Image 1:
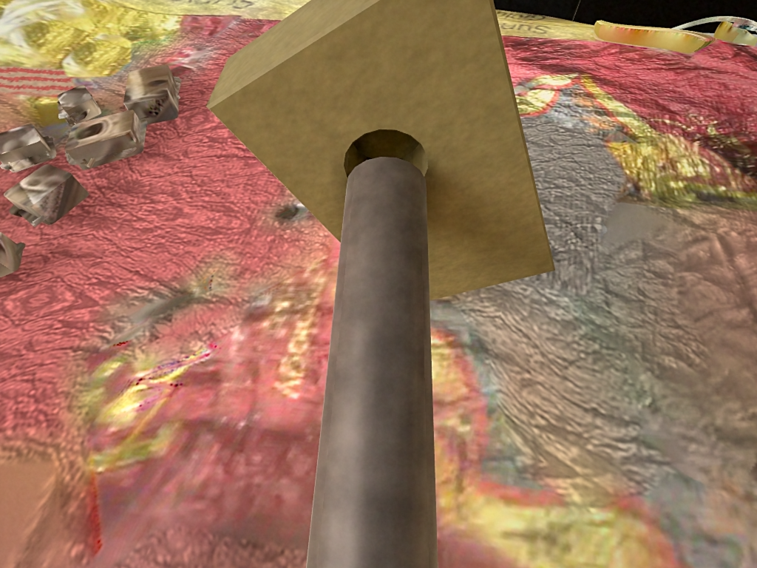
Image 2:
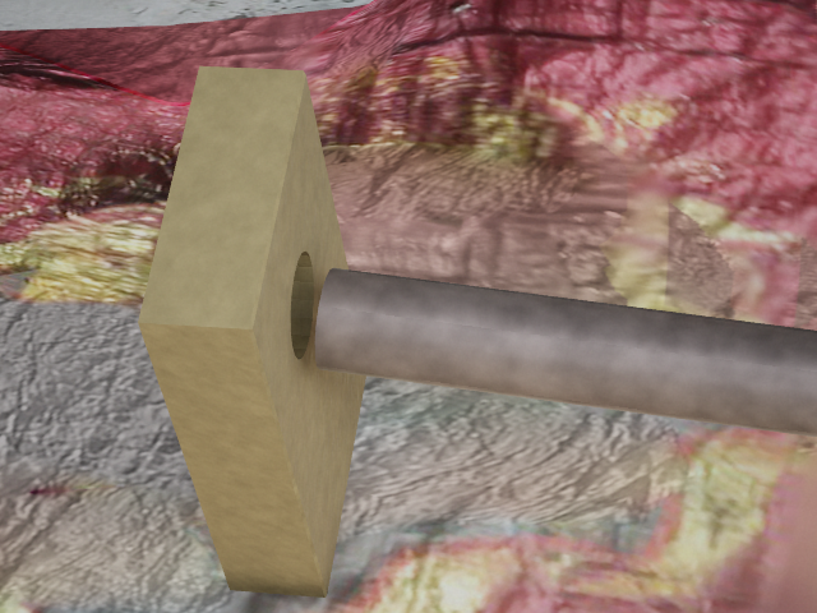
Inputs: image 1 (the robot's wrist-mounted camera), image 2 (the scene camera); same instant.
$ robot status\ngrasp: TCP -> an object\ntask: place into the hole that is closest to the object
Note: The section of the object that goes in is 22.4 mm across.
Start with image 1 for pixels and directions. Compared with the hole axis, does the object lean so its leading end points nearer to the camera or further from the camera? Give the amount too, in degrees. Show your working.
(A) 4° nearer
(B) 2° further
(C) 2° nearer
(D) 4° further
Leading end at (386, 187)
50 mm back along its center line: (379, 362)
If it were straight, that would be at (385, 357)
The difference has a component of 5.9 px further from the camera
At about 1.7 px/mm, that's 5.9 / 1.7 = 3.5 mm
Its back end leans asin(3.5 / 50) = 4° that way, so its leading end points nearer to the camera
Answer: A
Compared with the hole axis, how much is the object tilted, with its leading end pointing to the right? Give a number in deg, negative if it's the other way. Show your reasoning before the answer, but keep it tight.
Leading end at (386, 187)
50 mm back along its center line: (379, 362)
If it were straight, that would be at (385, 357)
The difference has a component of 5.7 px to the left
At about 4.73 px/mm, that's 5.7 / 4.73 = 1.2 mm
Its back end leans asin(1.2 / 50) = 1° that way, so its leading end points to the right
Answer: +1
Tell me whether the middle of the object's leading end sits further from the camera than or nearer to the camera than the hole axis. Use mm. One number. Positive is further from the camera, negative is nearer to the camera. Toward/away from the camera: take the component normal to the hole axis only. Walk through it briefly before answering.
Image 1: leading end at (386, 187), hole at (385, 166)
Image 2: leading end at (326, 318), hole at (302, 305)
Let g be the gap along the axis, d the offset away from image 1's camera, and s the offset to the right in image 1
s ≈ 0.2 mm
In image 1 it looks 5.7 mm out along the axis: 0.64 g + 0.77 d = 5.7
In image 2 it looks 5.4 mm out along the axis: 0.98 g + 0.1 d + 0.18 s = 5.4
Solving: g = 5.2 mm, d = 3.1 mm
Answer: +3.1
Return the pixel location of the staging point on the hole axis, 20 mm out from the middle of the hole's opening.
(385, 219)
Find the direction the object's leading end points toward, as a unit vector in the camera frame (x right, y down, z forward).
[0.04, -0.88, 0.48]
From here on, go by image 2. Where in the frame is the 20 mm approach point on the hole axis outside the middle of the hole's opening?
(392, 310)
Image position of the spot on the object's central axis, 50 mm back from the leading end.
(553, 348)
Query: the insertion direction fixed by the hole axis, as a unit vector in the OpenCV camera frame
[-0.98, -0.06, 0.17]
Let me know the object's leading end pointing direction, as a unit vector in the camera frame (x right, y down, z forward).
[-0.98, -0.13, 0.16]
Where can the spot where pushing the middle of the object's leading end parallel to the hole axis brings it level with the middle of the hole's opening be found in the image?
(303, 317)
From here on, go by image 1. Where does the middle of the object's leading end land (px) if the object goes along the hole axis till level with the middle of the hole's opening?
(386, 175)
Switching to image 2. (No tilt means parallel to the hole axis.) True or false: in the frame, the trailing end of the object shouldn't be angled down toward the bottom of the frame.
True
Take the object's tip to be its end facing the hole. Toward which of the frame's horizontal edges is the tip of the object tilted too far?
Toward the top edge
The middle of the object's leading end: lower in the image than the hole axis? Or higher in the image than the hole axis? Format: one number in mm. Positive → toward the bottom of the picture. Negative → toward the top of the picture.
+2.6
